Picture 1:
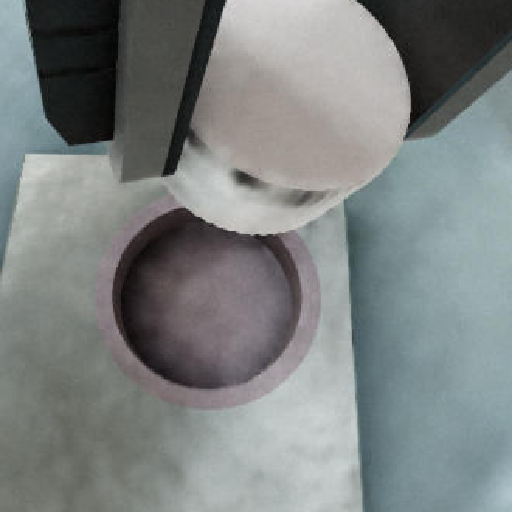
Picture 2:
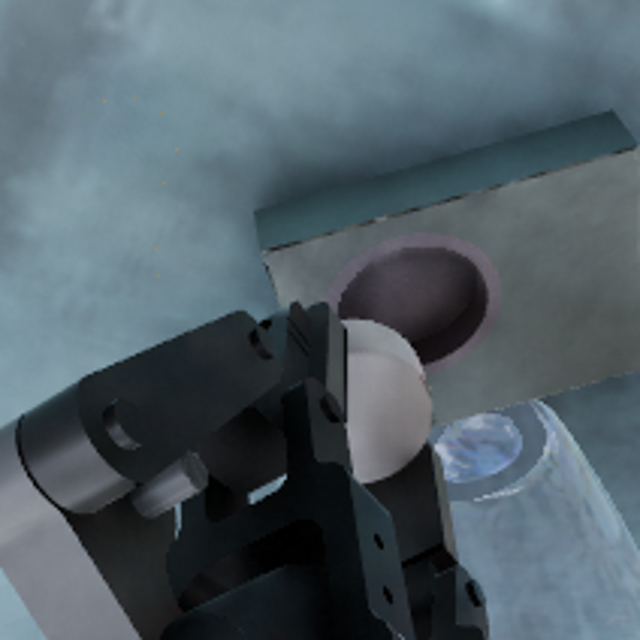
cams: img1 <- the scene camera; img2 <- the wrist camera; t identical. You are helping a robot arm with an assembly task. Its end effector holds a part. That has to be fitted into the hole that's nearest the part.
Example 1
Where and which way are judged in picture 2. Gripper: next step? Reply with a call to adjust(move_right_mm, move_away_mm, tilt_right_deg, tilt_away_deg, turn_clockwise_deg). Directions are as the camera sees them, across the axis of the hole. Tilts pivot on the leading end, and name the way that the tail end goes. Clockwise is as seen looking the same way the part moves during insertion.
adjust(18.5, 5.1, -1, 15, 0)
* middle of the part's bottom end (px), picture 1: (245, 138)
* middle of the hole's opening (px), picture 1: (205, 290)
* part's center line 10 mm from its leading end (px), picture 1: (272, 98)
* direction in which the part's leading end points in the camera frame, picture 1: [-0.17, 0.27, 0.95]
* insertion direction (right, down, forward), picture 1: [0.08, 0.30, 0.95]
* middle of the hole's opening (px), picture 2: (413, 310)
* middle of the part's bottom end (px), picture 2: (348, 384)
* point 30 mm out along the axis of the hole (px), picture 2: (441, 396)
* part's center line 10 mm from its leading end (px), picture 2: (354, 406)
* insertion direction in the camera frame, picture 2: [-0.19, -0.67, 0.72]
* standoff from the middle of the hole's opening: 0.0240 m
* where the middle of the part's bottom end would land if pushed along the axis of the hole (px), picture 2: (332, 315)
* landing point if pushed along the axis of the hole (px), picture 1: (234, 203)
